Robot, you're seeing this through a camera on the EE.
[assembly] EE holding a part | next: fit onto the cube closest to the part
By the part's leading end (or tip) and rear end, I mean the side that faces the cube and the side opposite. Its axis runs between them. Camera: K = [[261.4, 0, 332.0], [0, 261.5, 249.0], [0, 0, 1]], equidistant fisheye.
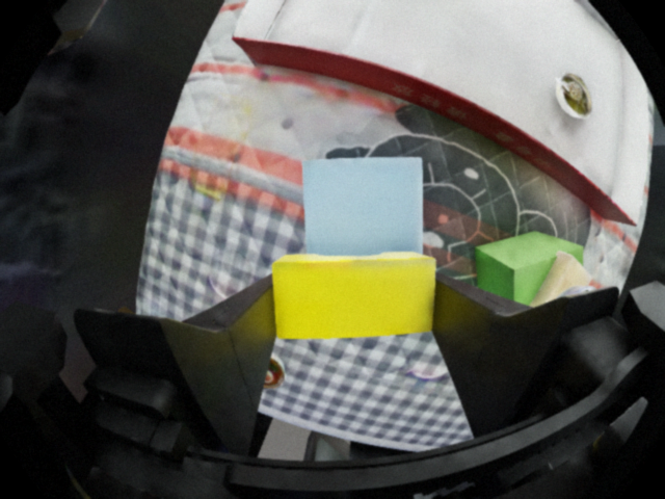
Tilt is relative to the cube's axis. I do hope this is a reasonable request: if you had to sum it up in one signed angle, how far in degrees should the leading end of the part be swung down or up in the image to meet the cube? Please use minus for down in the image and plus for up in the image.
+8.1°

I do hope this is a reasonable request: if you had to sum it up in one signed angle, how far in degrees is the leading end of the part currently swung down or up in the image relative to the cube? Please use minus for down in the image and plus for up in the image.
-8.1°

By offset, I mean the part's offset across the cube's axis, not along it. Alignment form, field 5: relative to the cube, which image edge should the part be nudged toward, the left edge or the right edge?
Right edge

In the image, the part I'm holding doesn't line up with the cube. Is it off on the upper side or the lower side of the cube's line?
lower

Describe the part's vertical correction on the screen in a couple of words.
Move it up

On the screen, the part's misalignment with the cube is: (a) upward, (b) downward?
(b) downward

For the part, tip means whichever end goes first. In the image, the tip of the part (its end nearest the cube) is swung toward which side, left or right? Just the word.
left

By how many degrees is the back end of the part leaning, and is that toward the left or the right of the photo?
7.5°, toward the right.
